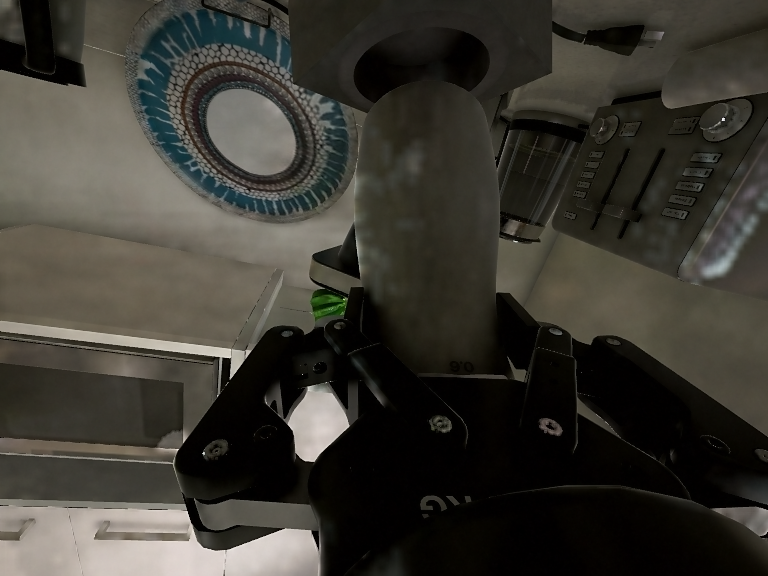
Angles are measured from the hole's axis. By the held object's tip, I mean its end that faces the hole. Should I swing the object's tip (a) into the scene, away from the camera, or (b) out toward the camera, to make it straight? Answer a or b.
b
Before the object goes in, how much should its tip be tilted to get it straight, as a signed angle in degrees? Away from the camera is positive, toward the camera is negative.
-24°
